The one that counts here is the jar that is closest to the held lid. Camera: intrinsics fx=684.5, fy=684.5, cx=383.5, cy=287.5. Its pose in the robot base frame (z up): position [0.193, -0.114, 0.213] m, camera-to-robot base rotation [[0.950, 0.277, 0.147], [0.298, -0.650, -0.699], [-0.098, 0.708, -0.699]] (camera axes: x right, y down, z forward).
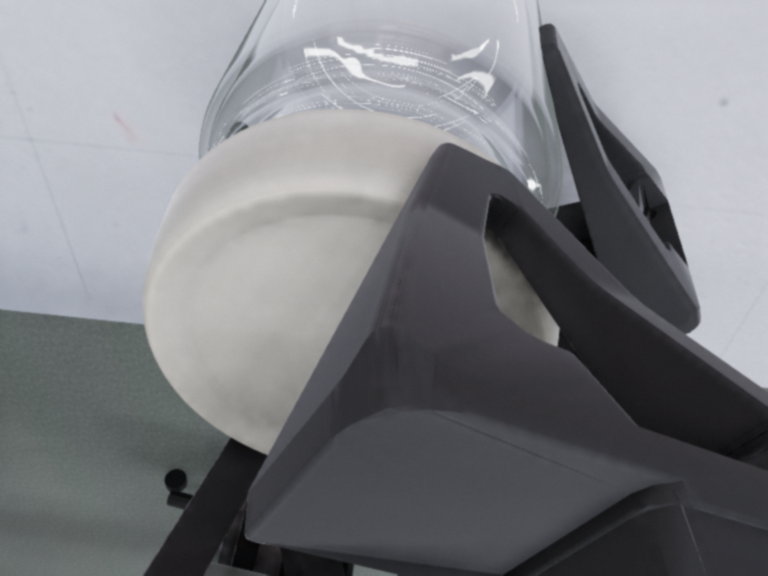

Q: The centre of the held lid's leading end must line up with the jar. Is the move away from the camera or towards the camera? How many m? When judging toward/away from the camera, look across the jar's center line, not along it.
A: towards, 0.0067 m

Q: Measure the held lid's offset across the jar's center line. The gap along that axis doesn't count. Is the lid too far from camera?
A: Yes

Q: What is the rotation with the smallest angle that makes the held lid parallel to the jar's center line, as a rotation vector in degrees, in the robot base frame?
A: [5, 1, 0]

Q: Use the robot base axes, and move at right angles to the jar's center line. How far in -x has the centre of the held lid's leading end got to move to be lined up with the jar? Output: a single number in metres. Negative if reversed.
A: +0.0003

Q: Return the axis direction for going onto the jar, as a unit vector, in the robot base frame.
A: [0.00, 0.00, -1.00]

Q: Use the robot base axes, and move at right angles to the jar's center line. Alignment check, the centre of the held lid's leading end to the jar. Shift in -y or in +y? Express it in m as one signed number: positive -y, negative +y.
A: -0.0068

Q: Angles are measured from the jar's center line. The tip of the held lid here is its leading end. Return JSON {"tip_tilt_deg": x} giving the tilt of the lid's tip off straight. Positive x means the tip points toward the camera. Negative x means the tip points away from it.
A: {"tip_tilt_deg": -4.6}

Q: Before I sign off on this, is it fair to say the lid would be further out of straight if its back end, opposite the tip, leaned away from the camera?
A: No
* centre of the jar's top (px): [367, 251]
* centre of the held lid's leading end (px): [357, 290]
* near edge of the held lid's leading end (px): [387, 112]
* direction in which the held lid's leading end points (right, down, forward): [0.09, -0.65, 0.75]
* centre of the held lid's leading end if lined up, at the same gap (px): [364, 269]
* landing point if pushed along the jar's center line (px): [360, 272]
